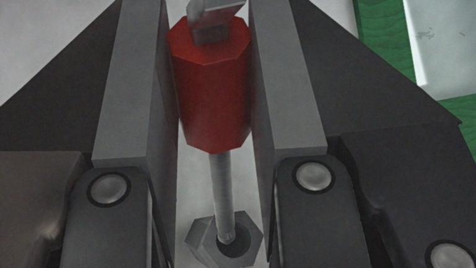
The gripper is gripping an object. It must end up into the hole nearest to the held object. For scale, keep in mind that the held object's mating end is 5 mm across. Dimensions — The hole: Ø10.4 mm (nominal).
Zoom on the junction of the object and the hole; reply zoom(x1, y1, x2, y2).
zoom(160, 148, 280, 268)
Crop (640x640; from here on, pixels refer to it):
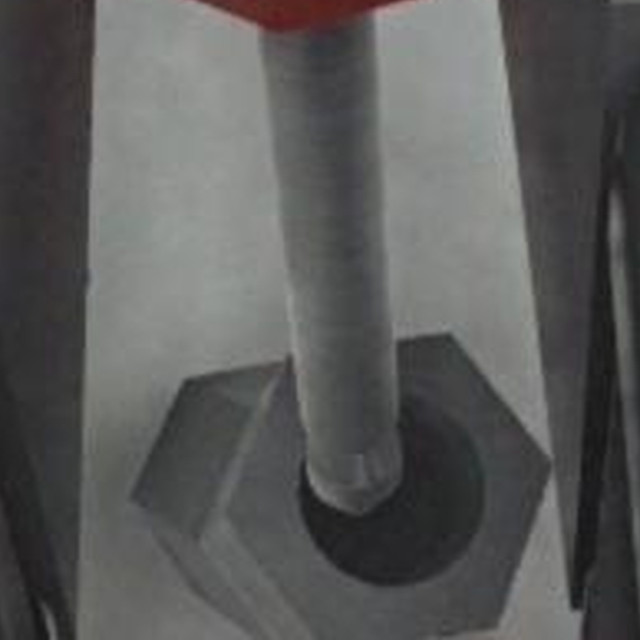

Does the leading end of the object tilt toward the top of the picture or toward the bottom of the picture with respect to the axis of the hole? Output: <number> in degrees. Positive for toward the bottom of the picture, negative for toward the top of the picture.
23.0

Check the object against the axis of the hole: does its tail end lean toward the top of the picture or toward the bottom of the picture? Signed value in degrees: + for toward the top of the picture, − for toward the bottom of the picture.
23.0

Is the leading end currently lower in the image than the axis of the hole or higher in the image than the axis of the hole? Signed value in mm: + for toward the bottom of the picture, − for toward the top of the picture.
0.6

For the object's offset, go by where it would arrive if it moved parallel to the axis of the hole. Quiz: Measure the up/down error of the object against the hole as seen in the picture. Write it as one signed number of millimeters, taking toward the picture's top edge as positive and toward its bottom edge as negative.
-0.6 mm

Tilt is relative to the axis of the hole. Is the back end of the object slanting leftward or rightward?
It slants leftward.

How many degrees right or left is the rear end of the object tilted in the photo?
8.5° left.
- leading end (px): [357, 497]
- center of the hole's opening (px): [392, 489]
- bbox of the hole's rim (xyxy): [298, 393, 485, 587]
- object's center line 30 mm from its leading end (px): [329, 181]
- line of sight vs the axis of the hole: 8.5°
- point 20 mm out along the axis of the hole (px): [446, 455]
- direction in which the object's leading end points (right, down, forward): [0.02, 0.65, 0.76]

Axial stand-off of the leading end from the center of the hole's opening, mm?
Unclear from nearly end-on: roughly 0 to 7 mm. A look from the side would settle it.
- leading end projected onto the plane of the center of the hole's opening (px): [353, 500]
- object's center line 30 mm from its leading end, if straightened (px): [437, 444]
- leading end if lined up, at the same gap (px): [397, 486]
